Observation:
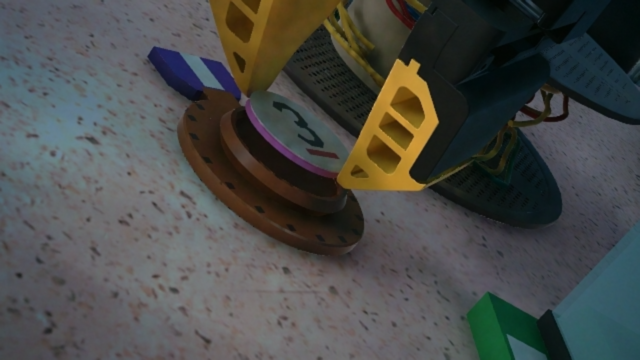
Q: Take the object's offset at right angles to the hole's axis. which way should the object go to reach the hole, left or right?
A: right
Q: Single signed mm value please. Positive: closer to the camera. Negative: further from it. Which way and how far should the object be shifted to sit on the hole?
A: -1.8
